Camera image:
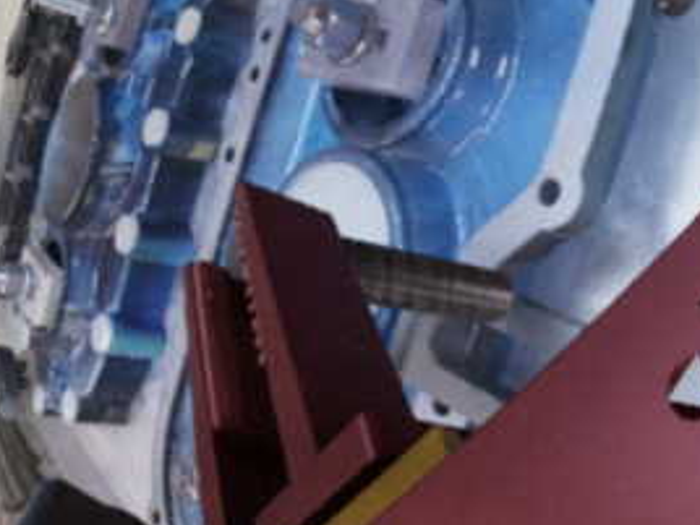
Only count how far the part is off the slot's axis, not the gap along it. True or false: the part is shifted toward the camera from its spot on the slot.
True
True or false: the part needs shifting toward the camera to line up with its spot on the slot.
False
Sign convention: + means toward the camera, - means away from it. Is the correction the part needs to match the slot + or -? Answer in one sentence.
The correction is -.
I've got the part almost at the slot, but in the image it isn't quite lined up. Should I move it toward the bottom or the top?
bottom
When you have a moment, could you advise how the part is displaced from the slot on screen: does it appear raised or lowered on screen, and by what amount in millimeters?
Raised, 18.7 mm
